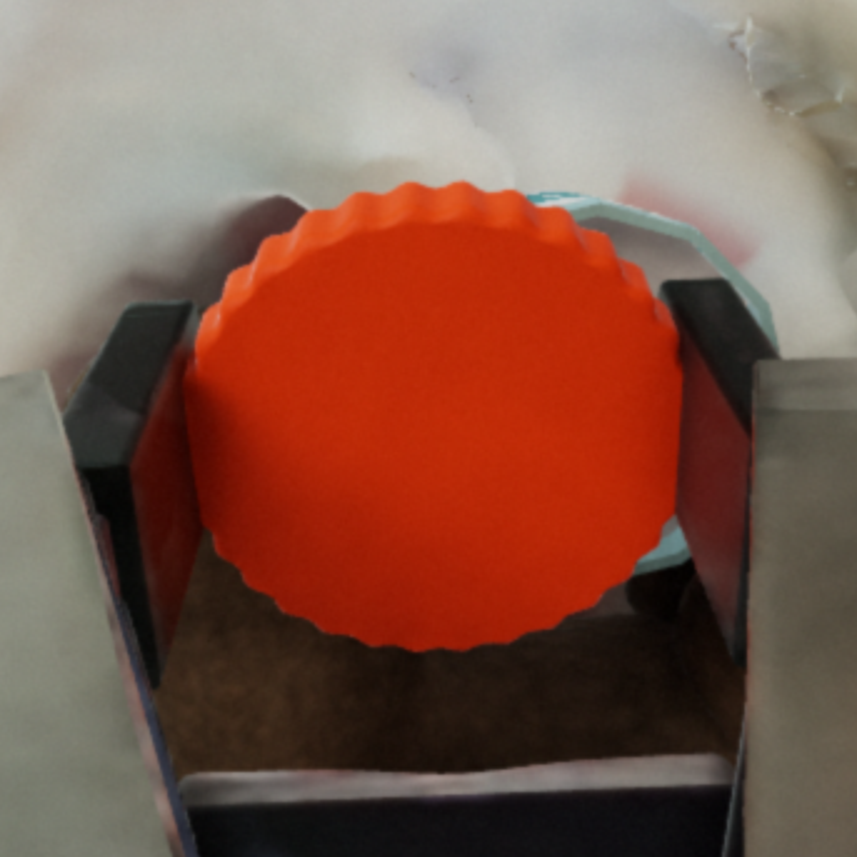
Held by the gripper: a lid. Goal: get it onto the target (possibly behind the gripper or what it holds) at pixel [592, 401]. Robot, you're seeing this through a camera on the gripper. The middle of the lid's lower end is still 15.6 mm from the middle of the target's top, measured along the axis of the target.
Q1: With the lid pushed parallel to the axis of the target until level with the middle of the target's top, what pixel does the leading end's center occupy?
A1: (433,375)

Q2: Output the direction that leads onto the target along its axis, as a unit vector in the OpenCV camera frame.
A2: [-0.02, -0.20, 0.98]

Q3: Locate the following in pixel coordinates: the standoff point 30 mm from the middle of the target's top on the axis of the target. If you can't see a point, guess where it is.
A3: (636,485)

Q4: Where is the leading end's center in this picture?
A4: (436,412)

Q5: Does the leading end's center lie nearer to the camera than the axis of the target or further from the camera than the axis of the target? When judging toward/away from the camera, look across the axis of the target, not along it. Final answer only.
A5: Nearer

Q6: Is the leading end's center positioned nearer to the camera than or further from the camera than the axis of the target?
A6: Nearer

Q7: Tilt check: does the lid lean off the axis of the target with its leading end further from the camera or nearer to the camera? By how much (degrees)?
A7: 15° nearer

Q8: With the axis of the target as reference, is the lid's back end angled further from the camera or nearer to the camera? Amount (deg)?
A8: 15° further

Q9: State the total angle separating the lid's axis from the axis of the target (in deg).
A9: 15
